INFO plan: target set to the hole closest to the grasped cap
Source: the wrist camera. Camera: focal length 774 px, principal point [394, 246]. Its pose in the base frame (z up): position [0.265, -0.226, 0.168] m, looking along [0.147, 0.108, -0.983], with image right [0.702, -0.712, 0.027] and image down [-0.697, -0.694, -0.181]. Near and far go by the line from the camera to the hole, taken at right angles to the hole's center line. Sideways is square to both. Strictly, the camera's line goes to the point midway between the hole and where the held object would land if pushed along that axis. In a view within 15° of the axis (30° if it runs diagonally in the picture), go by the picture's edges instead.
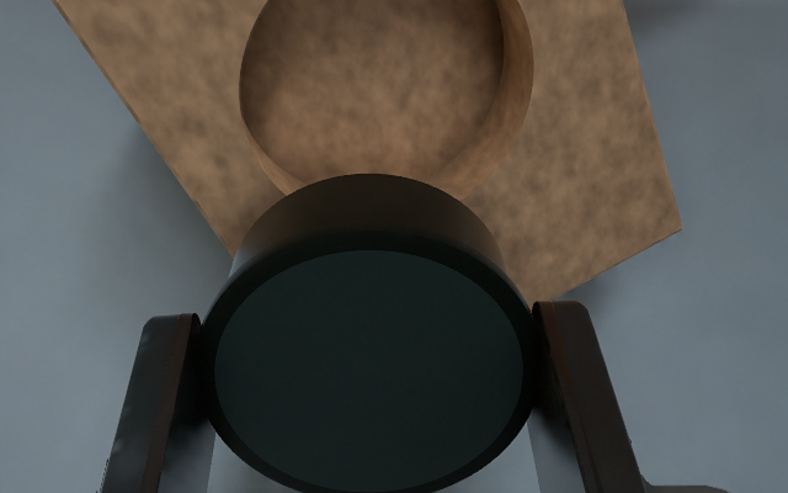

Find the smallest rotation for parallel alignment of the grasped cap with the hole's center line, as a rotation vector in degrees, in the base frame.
[7, 7, 9]

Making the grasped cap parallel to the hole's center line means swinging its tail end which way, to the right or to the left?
right

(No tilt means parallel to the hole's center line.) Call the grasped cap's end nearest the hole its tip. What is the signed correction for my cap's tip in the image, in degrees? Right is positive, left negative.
-12.0°

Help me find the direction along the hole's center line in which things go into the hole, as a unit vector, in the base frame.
[0.28, 0.60, -0.75]

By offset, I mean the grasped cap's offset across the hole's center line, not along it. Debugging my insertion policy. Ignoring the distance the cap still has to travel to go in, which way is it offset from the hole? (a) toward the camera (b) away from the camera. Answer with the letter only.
b

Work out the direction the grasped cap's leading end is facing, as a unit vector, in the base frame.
[0.45, 0.46, -0.76]

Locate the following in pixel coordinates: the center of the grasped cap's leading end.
[369, 299]

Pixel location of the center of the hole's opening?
[392, 92]

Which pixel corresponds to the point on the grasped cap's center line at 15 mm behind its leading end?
[369, 359]

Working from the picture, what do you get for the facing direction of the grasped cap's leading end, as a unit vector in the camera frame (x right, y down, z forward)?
[-0.03, -0.50, 0.87]

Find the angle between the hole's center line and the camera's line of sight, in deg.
23.4

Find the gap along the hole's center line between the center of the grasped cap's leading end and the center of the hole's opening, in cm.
0.70

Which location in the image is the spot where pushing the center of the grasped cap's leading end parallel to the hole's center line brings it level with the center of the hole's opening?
[359, 277]

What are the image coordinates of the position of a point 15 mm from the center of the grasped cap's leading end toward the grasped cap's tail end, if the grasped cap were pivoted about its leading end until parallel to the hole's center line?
[394, 357]
